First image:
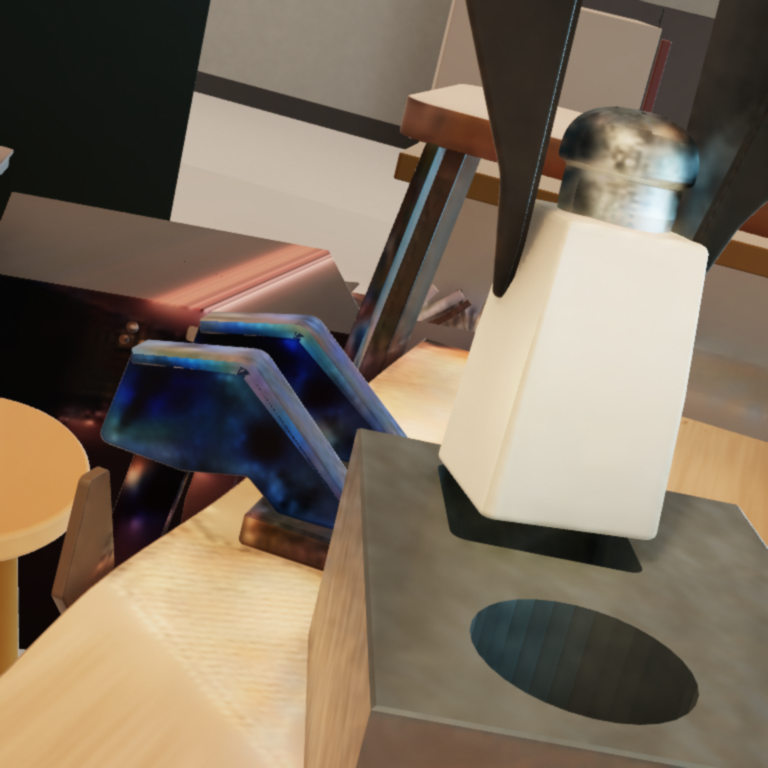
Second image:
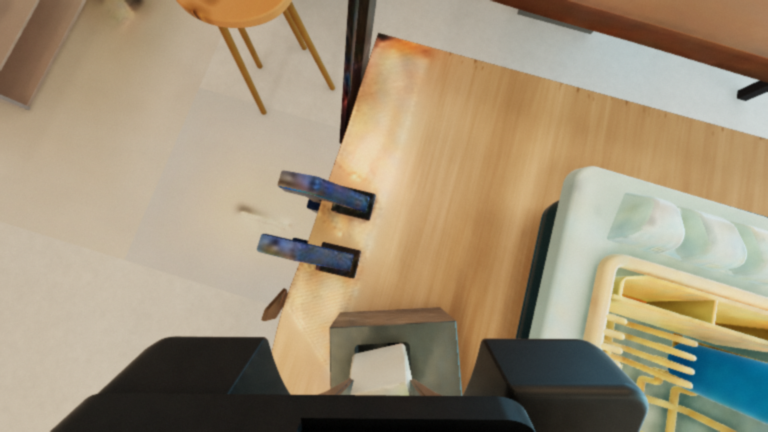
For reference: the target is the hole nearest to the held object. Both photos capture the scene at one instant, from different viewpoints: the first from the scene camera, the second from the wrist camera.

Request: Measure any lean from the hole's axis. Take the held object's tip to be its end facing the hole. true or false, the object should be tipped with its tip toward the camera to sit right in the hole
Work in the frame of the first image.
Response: false
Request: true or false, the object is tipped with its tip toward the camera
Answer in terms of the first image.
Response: true
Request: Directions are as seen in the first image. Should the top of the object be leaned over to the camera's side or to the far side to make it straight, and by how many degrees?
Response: To the camera's side, 4 degrees.
